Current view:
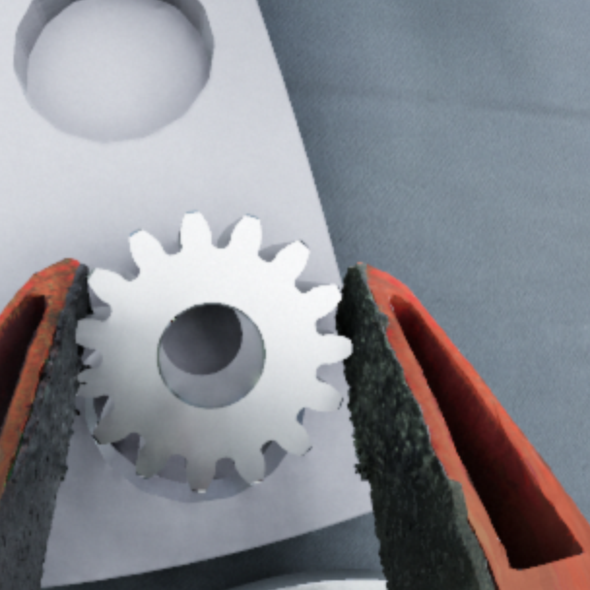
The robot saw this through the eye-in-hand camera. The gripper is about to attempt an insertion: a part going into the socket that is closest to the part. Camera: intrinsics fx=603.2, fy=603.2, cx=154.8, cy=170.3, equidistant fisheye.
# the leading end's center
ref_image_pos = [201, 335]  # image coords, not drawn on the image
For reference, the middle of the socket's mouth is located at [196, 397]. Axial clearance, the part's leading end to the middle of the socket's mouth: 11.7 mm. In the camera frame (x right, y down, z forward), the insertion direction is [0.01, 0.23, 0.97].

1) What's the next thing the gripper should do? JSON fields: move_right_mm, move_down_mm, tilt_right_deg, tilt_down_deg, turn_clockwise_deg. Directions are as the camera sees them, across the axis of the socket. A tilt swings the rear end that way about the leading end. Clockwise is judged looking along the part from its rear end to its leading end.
{"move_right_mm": -0.3, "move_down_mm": 13.3, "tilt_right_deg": 0, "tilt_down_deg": -4, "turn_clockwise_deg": 0}
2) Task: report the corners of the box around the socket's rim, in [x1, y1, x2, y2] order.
[84, 286, 307, 501]
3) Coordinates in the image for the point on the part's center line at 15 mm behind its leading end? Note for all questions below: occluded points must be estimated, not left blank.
[207, 346]
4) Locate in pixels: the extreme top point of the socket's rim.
[196, 285]
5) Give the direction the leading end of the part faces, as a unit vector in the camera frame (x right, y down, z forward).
[0.02, 0.15, 0.99]
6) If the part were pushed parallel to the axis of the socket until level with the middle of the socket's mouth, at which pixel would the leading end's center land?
[198, 332]
